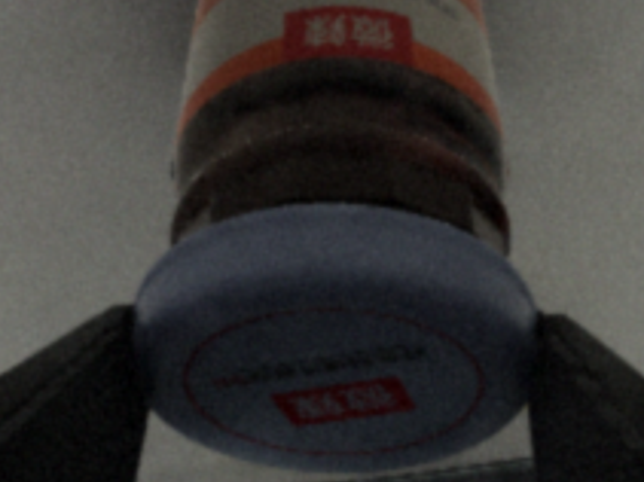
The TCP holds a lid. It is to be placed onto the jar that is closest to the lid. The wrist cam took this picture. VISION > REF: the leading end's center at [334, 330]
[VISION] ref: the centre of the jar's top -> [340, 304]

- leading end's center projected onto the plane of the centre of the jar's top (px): [335, 283]

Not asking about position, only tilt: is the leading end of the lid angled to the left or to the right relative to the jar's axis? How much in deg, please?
1° right

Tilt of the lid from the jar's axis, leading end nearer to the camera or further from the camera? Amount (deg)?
0°

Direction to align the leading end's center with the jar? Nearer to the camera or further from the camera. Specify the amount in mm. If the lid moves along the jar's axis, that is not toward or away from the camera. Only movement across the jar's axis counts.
5.9 mm further

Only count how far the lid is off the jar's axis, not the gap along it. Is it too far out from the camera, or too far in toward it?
Too far in toward the camera, 5.9 mm.
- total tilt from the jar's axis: 1°
